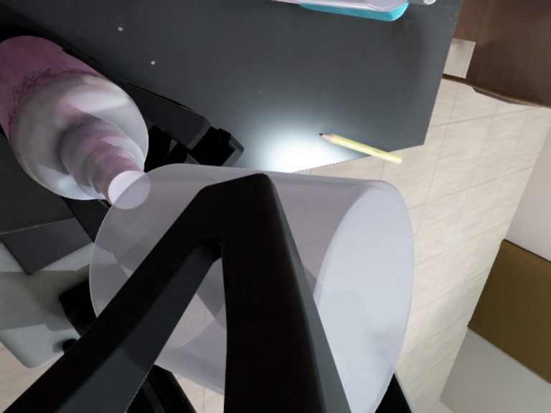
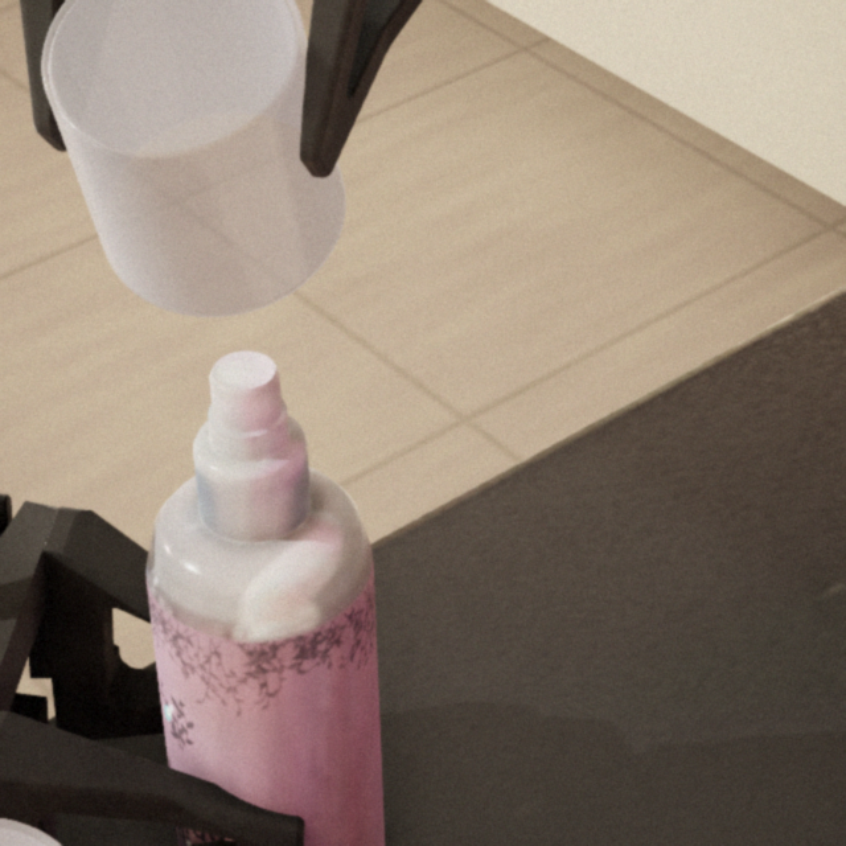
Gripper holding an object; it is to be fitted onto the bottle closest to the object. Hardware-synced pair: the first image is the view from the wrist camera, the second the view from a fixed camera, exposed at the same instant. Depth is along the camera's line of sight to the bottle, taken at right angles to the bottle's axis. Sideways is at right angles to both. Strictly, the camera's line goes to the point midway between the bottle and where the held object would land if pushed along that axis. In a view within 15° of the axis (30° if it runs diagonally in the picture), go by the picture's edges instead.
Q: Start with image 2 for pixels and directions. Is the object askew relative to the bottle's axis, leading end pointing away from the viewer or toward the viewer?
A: away
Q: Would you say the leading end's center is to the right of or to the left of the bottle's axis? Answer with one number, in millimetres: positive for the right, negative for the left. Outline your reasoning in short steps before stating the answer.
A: Leading end at [223, 211], bottle at [244, 370]
Gap along the axis ≈ 38.3 mm
Pushed straight on, it lands at [237, 361]
Its miss has a component of 5.4 px to the left
Scale that way ≈ 4.69 px/mm
Offset = 5.4 / 4.69 = 1.2 mm
=> -1.2
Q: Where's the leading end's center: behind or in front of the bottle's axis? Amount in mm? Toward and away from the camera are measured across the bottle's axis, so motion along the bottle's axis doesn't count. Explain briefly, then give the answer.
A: Image 2: leading end at [223, 211], bottle at [244, 370]
Image 1: leading end at [178, 259], bottle at [129, 190]
Let g be the gap along the axis, d the offset away from image 2's camera, and s the offset to the right in image 2
s ≈ -1.2 mm
In image 2 it looks 32.6 mm out along the axis: 0.8 g + 0.61 d = 32.6
In image 1 it looks -2.6 mm across the axis (right is positive): -0.9 d - 0.43 s = -2.6
Solving: g = 38.1 mm, d = 3.5 mm
=> behind, 3.5 mm
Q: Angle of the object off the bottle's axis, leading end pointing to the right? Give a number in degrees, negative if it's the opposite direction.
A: 7
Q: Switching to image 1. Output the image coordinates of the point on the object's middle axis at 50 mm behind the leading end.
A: [349, 303]
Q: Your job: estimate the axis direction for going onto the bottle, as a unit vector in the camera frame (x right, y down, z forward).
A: [-0.60, -0.42, 0.69]
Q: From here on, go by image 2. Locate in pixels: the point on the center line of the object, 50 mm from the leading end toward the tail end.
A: [176, 62]
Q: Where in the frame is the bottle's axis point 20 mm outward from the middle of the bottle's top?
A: [236, 294]
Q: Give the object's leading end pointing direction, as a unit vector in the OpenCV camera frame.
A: [0.10, 0.48, 0.87]
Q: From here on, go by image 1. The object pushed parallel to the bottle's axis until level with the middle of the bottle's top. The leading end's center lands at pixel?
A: [127, 200]
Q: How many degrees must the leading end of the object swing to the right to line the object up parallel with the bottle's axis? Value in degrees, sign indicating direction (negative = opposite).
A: 23
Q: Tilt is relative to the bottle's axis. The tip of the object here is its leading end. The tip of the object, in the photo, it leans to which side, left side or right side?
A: left
